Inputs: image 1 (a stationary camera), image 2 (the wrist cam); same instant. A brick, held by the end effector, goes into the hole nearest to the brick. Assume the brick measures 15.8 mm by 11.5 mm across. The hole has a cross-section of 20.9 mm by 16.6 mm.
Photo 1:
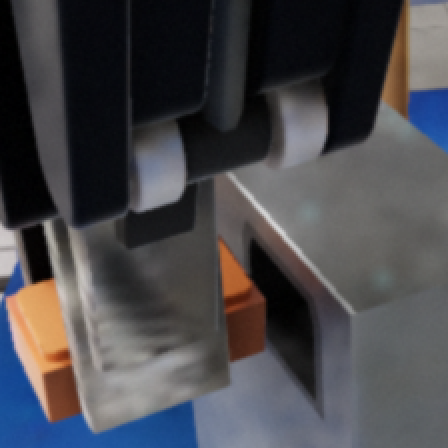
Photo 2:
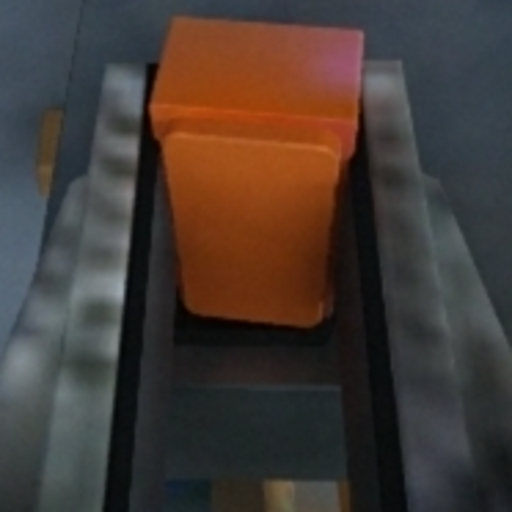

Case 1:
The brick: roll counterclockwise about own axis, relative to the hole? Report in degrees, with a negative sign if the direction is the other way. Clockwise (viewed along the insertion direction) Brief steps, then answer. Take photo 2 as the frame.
Across its leading end, its midline runs from x=185, y=269 to x=333, y=285
Matched to the hole, that would run from x=184, y=277 to x=333, y=276
So it's rolled about 7° clockwise
Answer: -7
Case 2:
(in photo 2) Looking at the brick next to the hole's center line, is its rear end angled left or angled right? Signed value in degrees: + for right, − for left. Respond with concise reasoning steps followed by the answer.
Leading end at x=258, y=277
30 mm back along its center line: x=257, y=90
If it were straight, that would be at x=264, y=86
The difference has a component of 6.8 px left
At about 12.7 px/mm, that's 6.8 / 12.7 = 0.5 mm
Its rear end leans asin(0.5 / 30) = 1° that way, so its leading end points right
Answer: -1
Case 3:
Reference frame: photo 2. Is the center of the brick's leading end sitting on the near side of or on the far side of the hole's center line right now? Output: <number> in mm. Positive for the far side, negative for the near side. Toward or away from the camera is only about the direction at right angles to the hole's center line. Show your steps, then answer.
Photo 2: leading end at x=258, y=277, hole at x=223, y=262
Photo 1: leading end at x=242, y=285, hole at x=281, y=315
Let g be the gap along the axis, d the offset away from photo 2's camera, and s the offset to the right in photo 2
s ≈ 3.8 mm
In photo 2 it looks -1.7 mm out along the axis: 0.51 g + 0.86 d - 0.03 s = -1.7
In photo 1 it looks 3.9 mm out along the axis: 0.95 g + 0.2 d + 0.24 s = 3.9
Solving: g = 4.0 mm, d = -4.2 mm
Answer: -4.2
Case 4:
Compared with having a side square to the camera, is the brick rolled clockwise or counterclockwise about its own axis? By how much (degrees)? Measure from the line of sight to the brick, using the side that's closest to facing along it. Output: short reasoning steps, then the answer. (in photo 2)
Across its leading end, its midline runs from x=185, y=269 to x=333, y=285
Square to the camera, that would run from x=184, y=277 to x=333, y=277
So it's rolled about 7° clockwise
Answer: 7° clockwise
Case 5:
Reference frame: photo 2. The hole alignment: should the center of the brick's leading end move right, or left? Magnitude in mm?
3.8 mm left
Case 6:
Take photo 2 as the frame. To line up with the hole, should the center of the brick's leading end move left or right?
left
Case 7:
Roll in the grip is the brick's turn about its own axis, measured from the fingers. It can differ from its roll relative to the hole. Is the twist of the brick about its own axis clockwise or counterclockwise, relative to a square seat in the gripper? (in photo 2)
clockwise
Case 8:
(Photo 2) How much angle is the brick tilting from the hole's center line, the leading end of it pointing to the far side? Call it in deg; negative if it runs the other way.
1
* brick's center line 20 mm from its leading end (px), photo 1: x=109, y=328
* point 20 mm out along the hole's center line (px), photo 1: x=149, y=358
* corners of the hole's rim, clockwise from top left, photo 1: x=247, y=230, x=313, y=308, x=316, y=402, x=254, y=321
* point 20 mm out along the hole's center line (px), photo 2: x=220, y=153
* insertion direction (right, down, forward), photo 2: [0.02, 0.63, 0.77]
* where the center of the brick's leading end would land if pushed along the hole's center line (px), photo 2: x=258, y=295
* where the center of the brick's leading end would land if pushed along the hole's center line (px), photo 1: x=268, y=277
